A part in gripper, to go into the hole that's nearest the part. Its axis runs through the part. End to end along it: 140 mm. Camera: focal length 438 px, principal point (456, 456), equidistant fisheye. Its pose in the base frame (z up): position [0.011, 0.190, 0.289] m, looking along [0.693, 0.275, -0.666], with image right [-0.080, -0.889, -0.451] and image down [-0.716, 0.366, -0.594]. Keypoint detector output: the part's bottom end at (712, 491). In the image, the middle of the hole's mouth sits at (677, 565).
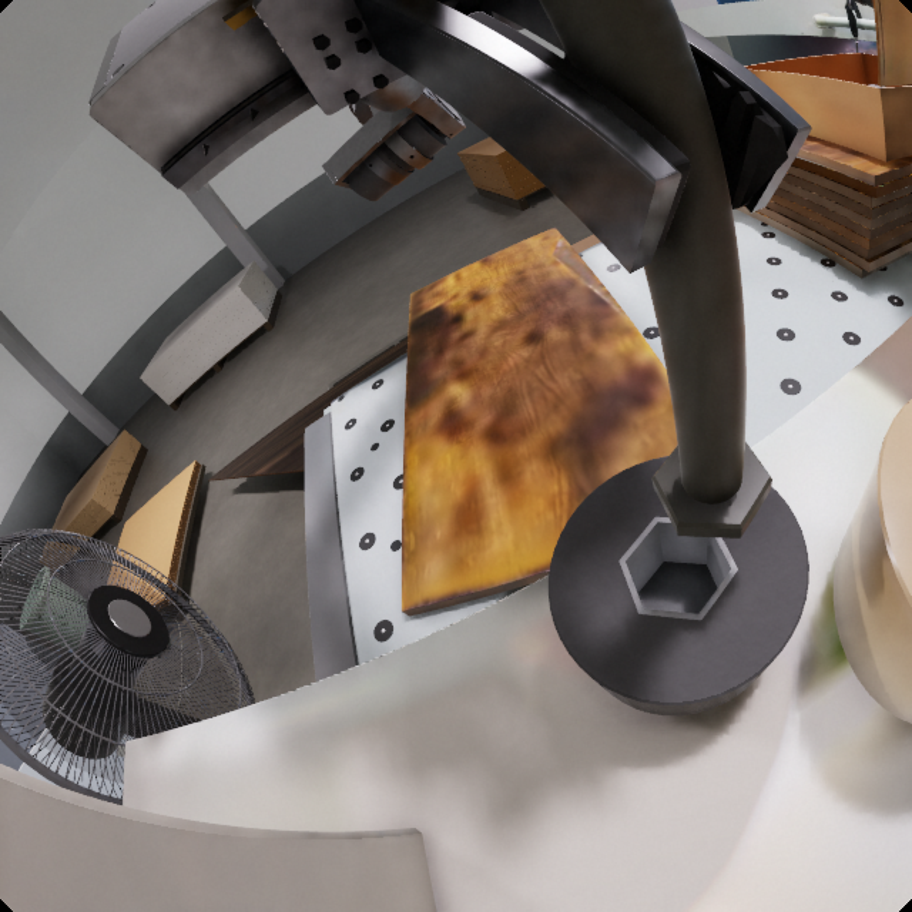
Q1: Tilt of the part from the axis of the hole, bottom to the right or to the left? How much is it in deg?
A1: Right, 0.7°
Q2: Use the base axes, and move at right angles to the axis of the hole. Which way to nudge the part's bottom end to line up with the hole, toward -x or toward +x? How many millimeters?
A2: -x, 5.6 mm
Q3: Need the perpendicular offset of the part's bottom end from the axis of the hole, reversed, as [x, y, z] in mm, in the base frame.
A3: [-5.6, 14.0, 0.0]
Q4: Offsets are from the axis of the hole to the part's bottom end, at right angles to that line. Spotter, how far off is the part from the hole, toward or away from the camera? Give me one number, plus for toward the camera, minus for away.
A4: -10.3 mm
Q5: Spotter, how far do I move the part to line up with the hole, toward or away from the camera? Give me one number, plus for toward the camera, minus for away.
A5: +10.3 mm
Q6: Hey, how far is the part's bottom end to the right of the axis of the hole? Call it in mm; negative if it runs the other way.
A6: 11.0
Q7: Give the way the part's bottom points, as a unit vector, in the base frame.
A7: [-0.01, -0.01, -1.00]
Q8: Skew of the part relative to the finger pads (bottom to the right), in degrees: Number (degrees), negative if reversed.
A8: 0.7
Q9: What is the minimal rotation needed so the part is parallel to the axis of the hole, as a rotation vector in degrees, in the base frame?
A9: [0, -1, 0]
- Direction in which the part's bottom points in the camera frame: [0.46, 0.60, 0.65]
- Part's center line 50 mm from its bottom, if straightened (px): (706, 350)
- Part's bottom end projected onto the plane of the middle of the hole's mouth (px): (710, 535)
